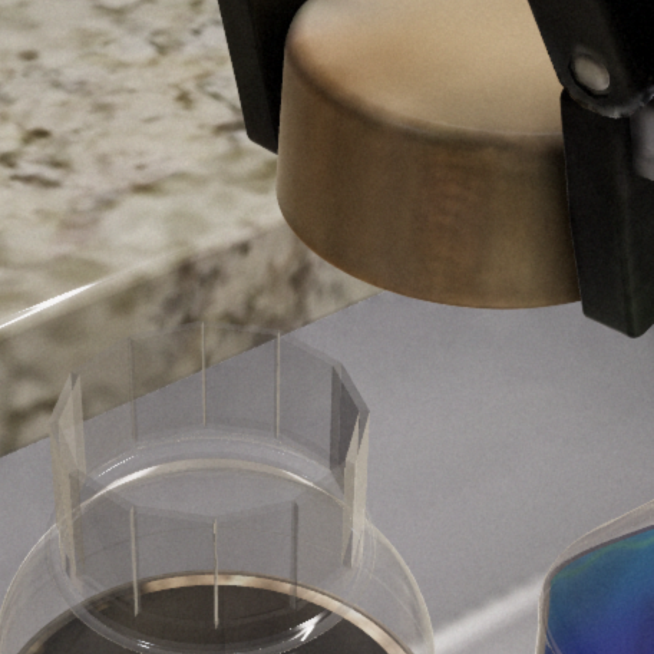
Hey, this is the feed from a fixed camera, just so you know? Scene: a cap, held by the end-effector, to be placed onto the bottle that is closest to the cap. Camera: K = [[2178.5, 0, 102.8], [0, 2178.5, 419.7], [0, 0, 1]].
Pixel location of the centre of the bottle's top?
(208, 416)
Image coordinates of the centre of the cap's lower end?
(473, 201)
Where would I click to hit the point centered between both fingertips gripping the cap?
(484, 207)
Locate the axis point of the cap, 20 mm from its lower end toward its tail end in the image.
(491, 59)
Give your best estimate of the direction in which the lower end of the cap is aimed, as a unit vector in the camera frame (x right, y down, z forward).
[-0.01, 0.80, 0.60]
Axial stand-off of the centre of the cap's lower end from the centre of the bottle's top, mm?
35 mm
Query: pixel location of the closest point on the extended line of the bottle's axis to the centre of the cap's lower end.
(204, 204)
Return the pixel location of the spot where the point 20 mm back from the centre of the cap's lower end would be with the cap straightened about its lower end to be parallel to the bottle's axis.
(483, 62)
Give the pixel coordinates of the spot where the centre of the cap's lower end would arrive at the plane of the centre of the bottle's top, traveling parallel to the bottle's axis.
(457, 415)
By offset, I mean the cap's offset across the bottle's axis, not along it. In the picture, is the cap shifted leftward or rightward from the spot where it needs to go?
It's shifted rightward.
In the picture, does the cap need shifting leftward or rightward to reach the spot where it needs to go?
It needs shifting leftward.
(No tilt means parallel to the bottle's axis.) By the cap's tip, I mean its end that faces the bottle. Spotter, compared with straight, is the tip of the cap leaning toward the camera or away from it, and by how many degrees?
Toward the camera, 2°
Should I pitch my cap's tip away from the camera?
Yes.
